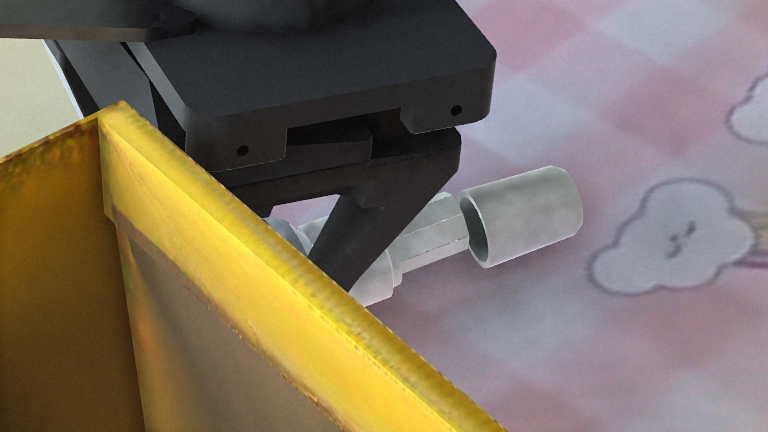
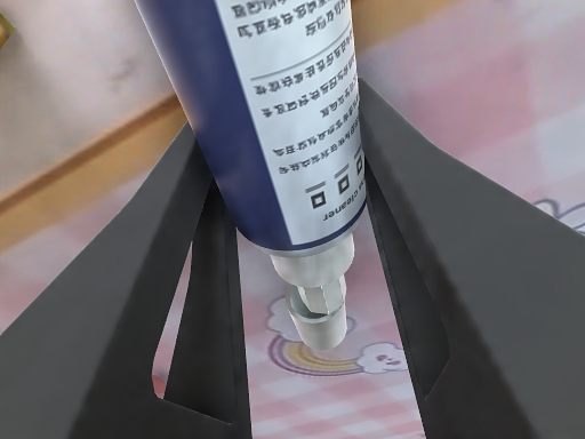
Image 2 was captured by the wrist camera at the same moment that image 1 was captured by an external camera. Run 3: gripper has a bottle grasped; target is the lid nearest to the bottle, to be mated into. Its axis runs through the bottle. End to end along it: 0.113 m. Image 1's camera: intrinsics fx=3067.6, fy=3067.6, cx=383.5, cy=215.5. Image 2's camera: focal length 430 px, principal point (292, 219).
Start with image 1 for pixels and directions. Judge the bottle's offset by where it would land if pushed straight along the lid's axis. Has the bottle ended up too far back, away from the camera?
Yes
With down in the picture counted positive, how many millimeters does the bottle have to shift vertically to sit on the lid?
3.2 mm
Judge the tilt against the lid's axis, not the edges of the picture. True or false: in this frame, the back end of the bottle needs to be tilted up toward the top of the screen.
True
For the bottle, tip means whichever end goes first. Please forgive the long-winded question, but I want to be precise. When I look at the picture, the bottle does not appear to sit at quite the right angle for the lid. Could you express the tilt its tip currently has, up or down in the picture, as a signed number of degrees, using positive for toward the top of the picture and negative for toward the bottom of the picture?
+2°
